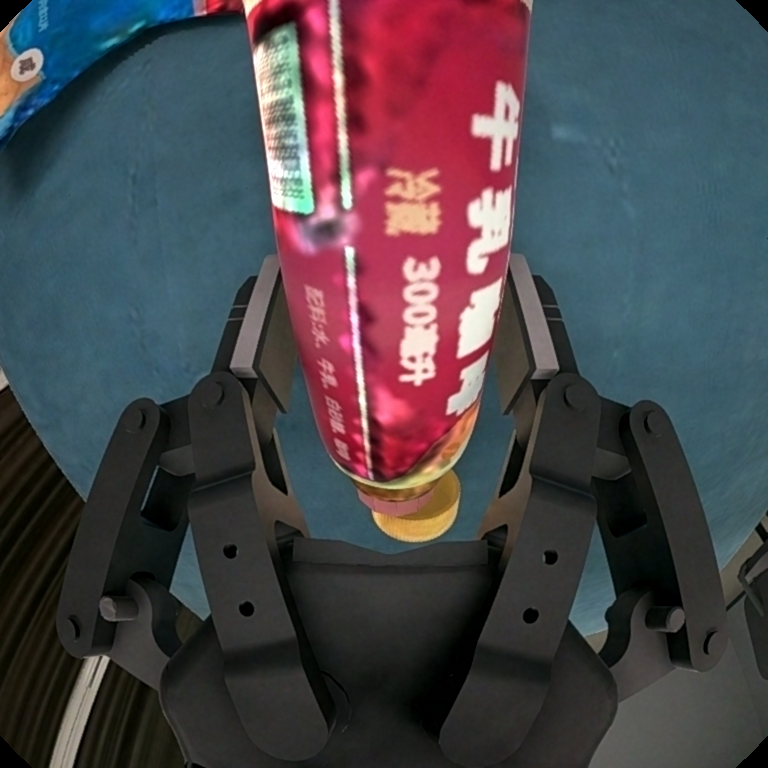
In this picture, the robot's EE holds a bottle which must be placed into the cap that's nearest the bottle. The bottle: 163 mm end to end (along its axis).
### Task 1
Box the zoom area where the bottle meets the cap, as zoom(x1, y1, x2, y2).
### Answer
zoom(240, 240, 640, 640)
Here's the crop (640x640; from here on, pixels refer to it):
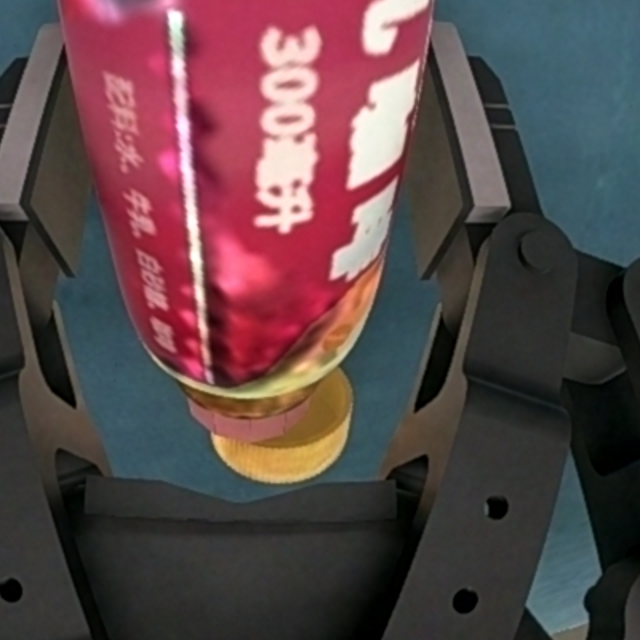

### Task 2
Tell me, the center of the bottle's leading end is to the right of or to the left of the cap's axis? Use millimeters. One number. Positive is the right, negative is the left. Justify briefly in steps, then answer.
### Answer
Leading end at (248, 387), cap at (280, 392)
Gap along the axis ≈ 4.0 mm
Pushed straight in, it lands at (248, 397)
Its miss has a component of 31.8 px to the left
Scale that way ≈ 3.82 px/mm
Offset = 31.8 / 3.82 = 8.3 mm
Answer: -8.3

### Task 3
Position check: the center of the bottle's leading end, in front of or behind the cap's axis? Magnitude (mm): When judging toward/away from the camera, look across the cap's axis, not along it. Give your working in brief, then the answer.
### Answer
Leading end at (248, 387), cap at (280, 392)
Gap along the axis ≈ 4.0 mm
Pushed straight in, it lands at (248, 397)
Its miss has a component of 5.8 px toward the viewer
Scale that way ≈ 2.77 px/mm
Offset = 5.8 / 2.77 = 2.1 mm
Answer: in front, 2.1 mm

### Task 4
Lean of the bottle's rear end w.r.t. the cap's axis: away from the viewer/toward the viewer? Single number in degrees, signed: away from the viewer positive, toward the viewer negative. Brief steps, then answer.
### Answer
If it were straight, the bottle would be seen about 44° from end-on
It's seen about 33° from end-on
Its rear end leans 44 - 33 = 11° toward the viewer, so its leading end points away from the viewer
Answer: -11

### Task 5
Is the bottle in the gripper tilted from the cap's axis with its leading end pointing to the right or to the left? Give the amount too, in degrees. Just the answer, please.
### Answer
left, 1°
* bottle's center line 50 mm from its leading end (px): (248, 244)
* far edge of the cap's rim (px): (280, 348)
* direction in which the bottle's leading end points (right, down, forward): [0.03, 0.75, 0.66]
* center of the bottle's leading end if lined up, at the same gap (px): (281, 381)
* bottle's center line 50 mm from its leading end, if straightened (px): (245, 216)
